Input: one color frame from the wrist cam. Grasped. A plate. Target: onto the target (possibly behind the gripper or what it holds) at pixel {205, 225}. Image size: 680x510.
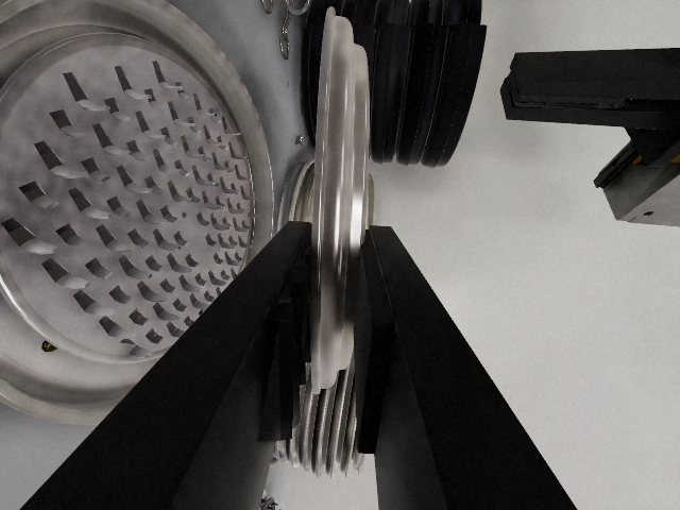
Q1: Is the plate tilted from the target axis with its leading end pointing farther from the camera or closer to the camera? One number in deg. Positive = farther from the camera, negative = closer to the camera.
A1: -11
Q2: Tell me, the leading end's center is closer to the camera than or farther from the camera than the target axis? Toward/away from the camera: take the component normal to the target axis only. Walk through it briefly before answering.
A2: Leading end at (324, 219), target at (205, 225)
Gap along the axis ≈ 44.8 mm
Pushed straight on, it lands at (238, 210)
Its miss has a component of 31.8 px farther from the camera
Scale that way ≈ 1.26 px/mm
Offset = 31.8 / 1.26 = 25.2 mm
=> farther
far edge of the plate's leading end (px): (327, 223)
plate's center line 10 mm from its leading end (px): (344, 220)
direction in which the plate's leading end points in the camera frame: [-1.00, -0.04, -0.03]
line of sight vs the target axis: 55 degrees
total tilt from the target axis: 11 degrees
